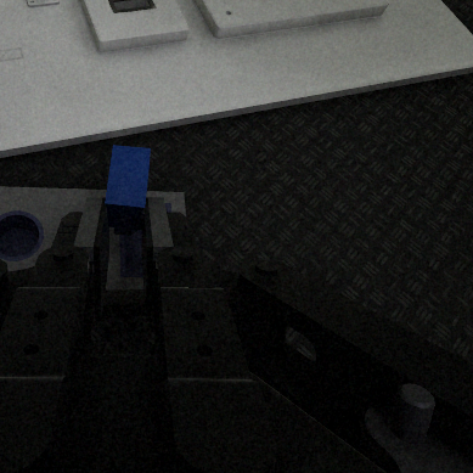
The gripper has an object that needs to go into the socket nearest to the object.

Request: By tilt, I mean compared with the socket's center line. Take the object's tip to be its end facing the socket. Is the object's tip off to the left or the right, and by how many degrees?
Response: The right, 4.5°
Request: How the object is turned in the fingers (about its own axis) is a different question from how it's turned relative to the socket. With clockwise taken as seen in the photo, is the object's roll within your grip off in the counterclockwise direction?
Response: No
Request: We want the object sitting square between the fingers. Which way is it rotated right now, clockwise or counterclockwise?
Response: Right now it's rotated clockwise, by 5.6°.
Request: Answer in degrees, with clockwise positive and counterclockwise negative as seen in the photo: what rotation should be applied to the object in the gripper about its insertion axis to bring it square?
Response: -5.6°
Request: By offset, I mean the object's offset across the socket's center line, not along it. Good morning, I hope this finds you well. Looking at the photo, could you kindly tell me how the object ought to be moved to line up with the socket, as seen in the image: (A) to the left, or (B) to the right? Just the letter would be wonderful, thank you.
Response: B
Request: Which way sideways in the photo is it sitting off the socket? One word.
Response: left
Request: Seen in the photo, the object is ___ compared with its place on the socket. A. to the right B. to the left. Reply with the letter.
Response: B
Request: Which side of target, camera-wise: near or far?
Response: Near.
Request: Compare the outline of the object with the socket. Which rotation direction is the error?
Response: Clockwise
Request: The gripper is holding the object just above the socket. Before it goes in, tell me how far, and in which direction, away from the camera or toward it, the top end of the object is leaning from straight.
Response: 4.1 degrees, toward the camera
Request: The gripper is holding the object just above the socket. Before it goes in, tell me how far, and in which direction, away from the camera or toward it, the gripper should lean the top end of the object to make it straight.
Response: 4.1 degrees, away from the camera
